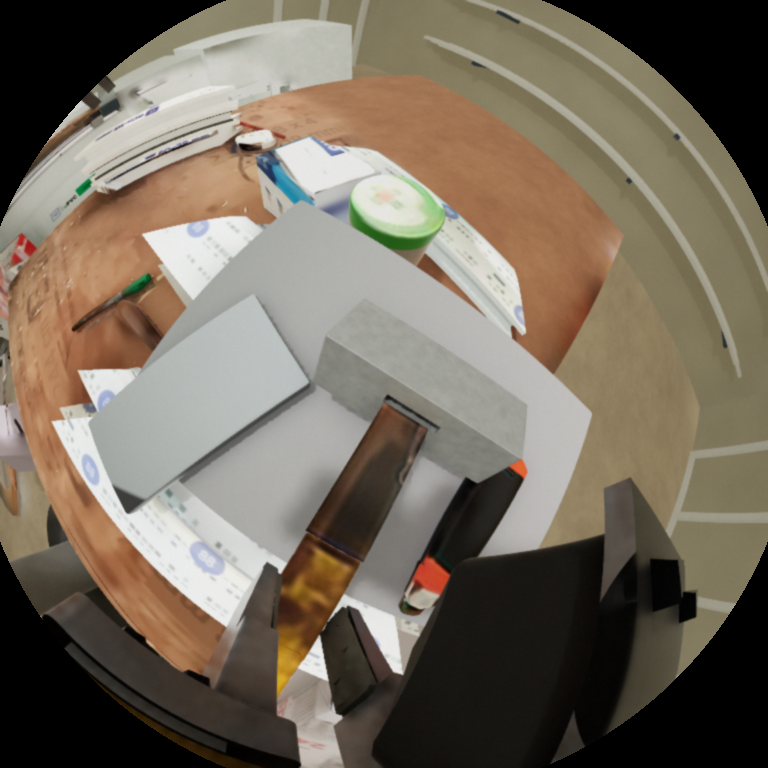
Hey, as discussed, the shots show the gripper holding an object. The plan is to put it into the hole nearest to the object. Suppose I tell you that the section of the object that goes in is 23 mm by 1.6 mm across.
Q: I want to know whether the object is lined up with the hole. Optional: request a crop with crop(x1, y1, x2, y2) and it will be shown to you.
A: crop(250, 380, 520, 650)
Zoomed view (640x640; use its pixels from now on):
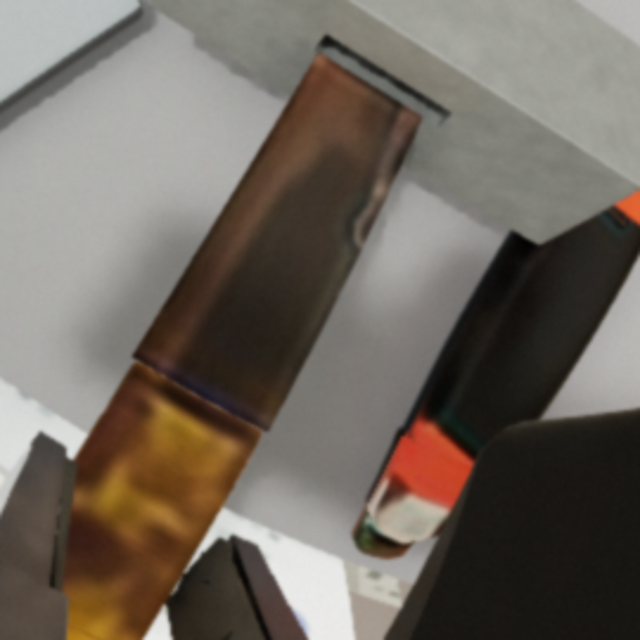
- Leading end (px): [370, 86]
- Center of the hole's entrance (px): [382, 82]
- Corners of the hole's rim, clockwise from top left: [325, 33], [453, 113], [436, 128], [313, 51]
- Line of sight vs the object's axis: 56°
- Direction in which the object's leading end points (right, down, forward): [0.43, -0.67, 0.60]
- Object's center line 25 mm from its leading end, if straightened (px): [316, 193]
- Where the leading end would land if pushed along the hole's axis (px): [372, 83]
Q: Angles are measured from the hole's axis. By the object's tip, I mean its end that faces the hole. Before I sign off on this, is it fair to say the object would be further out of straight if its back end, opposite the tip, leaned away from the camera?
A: Yes
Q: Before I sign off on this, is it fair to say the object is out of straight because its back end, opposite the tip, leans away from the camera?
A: Yes
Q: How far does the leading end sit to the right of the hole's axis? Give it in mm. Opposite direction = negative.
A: -1.7
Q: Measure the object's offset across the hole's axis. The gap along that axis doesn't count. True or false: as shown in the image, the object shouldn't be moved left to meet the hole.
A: True
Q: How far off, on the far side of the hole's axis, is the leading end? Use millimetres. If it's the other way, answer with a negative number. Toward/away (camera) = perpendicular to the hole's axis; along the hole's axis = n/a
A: 1.6
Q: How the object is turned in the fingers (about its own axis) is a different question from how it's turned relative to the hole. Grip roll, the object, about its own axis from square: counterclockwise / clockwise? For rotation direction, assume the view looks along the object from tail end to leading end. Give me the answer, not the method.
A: Counterclockwise
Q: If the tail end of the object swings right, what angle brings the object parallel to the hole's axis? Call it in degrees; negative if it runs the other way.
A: 1
